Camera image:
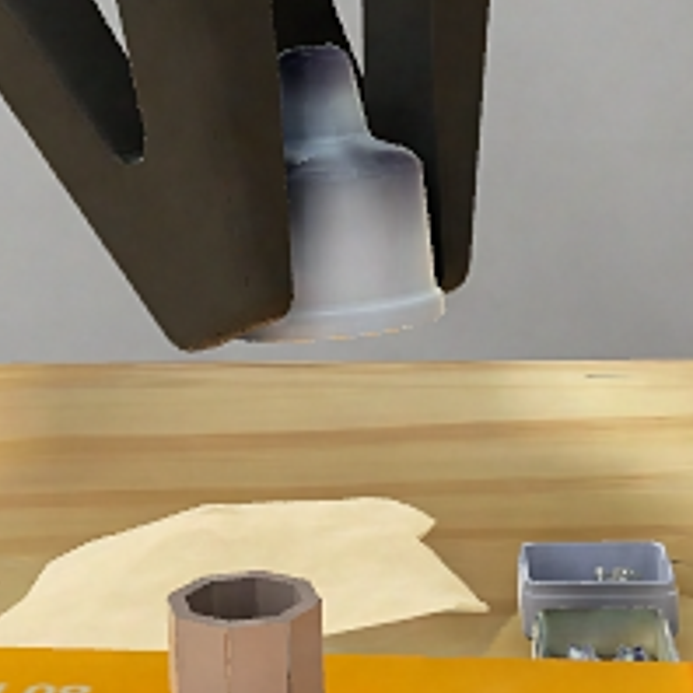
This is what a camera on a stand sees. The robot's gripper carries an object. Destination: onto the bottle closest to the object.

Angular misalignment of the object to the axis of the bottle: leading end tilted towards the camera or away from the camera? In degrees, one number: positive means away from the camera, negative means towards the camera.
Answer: -6
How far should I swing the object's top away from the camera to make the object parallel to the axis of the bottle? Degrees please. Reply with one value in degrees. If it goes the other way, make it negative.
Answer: -6
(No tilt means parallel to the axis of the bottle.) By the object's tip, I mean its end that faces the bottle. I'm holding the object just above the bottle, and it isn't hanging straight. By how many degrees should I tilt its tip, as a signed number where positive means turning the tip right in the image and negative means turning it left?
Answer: -5°
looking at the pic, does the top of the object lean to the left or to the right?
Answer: left
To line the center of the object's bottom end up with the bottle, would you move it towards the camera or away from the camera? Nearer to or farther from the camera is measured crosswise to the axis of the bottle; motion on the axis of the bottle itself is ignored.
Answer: away
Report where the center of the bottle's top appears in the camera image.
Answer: (243, 598)
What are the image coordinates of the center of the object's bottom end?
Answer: (338, 325)
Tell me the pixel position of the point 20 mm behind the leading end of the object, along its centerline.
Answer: (311, 73)
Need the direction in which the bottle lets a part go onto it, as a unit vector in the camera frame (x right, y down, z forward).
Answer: [0.03, 0.99, 0.13]
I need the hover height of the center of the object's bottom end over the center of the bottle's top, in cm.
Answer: 2.30 cm
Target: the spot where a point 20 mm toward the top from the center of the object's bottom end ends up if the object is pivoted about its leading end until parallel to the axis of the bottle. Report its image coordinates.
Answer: (331, 73)
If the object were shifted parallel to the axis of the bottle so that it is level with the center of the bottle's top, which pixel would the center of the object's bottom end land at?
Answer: (346, 605)
